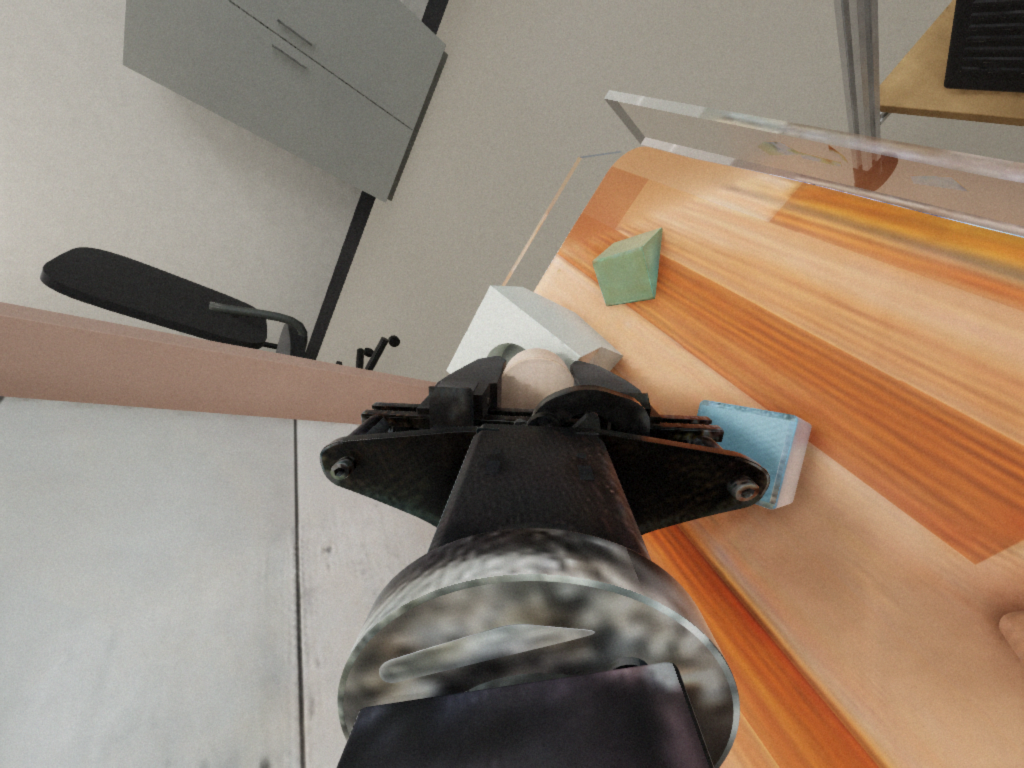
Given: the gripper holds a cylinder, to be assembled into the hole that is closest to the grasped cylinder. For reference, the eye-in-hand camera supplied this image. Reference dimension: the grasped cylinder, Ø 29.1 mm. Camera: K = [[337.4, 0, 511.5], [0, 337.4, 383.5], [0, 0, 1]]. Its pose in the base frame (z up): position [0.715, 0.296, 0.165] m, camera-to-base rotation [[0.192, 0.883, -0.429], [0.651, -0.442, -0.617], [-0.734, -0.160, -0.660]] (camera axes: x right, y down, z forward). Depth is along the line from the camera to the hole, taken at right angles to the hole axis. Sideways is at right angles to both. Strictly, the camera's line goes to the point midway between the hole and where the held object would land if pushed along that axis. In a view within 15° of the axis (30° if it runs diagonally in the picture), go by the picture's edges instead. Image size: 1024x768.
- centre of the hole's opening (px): x=509, y=374
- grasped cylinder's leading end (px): x=536, y=381
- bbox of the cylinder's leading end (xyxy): [502, 348, 570, 414]
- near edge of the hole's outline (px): x=535, y=362
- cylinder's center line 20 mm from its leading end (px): x=536, y=392
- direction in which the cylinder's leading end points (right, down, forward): [0.06, -0.21, 0.98]
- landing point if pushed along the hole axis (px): x=544, y=377
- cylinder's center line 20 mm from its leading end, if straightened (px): x=513, y=393
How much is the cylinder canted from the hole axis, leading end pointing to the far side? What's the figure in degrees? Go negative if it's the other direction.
24
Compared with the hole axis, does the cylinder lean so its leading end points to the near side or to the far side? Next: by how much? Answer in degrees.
far side, 24 degrees
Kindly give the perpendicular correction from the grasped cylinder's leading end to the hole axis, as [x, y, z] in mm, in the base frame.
[-8.1, -14.7, 6.2]
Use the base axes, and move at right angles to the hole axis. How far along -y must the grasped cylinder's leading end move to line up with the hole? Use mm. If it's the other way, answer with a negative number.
14.7
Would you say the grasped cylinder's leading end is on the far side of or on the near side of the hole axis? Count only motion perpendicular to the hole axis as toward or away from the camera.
near side
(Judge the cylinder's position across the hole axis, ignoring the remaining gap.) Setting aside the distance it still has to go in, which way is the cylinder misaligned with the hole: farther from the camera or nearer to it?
Nearer
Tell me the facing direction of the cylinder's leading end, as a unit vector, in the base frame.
[-0.59, -0.47, -0.66]
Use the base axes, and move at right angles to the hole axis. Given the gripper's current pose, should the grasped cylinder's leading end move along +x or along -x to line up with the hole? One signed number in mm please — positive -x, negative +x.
8.1
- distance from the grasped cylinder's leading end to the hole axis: 17.9 mm
